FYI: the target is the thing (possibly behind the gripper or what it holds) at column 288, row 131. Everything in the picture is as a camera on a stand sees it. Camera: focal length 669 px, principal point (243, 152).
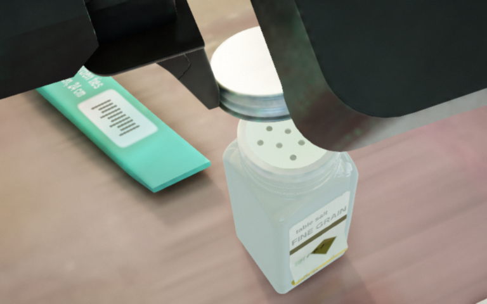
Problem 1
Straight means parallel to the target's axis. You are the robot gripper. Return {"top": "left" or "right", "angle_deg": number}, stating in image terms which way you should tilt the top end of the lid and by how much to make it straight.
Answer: {"top": "right", "angle_deg": 4}
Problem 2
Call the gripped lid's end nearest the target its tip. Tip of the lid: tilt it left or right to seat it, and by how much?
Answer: Left by 4°
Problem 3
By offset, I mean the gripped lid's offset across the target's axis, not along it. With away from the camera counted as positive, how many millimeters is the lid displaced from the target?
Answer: 6.8 mm
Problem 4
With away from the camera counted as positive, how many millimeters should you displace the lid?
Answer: -6.8 mm
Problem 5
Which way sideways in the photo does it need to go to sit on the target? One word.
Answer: right
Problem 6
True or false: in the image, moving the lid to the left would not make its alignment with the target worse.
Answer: False
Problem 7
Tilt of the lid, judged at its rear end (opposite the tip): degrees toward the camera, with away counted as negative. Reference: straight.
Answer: -14°
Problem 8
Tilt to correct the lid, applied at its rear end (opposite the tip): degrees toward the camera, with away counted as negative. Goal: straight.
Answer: 14°
